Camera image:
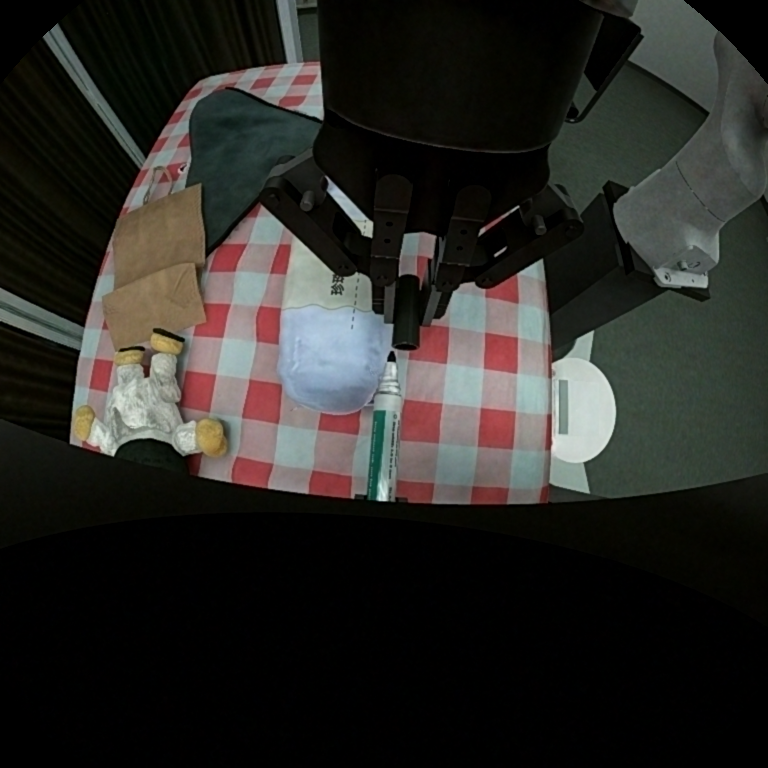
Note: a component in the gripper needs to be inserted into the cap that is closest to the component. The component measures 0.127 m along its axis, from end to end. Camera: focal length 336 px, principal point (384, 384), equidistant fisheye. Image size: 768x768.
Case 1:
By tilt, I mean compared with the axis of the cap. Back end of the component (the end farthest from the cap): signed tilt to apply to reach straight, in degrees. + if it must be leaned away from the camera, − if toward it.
4°

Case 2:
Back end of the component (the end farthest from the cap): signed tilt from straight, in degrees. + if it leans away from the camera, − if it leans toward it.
-4°

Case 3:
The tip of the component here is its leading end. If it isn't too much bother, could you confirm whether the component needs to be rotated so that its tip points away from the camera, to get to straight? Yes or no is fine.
No

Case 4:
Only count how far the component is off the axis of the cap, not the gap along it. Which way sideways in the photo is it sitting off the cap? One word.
left

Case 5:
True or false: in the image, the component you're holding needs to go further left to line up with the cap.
False

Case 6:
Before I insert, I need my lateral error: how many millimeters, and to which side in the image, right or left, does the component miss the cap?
7 mm, left
